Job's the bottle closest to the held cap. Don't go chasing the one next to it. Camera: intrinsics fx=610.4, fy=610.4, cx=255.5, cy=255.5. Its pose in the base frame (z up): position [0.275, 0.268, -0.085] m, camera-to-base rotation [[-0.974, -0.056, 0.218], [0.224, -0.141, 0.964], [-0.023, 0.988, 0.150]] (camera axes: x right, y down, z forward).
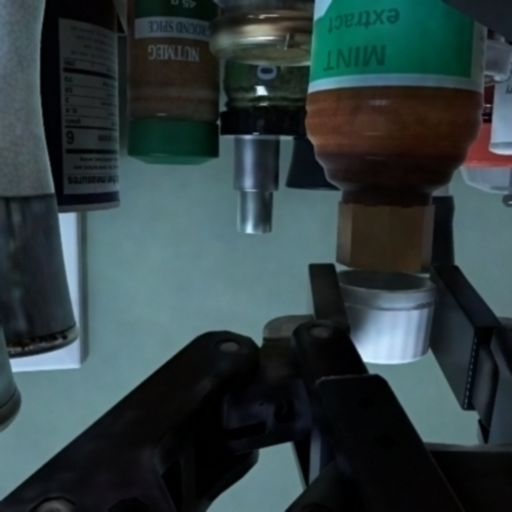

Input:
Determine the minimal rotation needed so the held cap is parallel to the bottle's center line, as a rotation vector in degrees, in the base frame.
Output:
[1, 0, 0]
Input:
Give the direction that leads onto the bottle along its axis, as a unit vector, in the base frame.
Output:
[0.00, 0.00, -1.00]
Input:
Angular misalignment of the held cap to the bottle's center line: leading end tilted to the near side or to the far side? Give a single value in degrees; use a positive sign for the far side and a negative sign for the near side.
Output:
-1
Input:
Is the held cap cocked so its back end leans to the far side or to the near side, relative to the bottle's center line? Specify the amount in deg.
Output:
Far side, 1°
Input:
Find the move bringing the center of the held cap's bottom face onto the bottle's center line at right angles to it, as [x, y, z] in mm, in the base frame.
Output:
[-0.4, -1.5, 0.0]
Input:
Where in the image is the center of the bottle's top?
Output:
(382, 264)
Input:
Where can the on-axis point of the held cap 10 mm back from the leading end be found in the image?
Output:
(378, 315)
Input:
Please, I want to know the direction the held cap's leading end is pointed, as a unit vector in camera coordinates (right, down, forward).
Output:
[0.02, -0.98, -0.18]
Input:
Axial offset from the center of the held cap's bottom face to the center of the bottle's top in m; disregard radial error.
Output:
0.004 m
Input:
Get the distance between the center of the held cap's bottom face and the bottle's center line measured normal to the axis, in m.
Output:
0.002 m
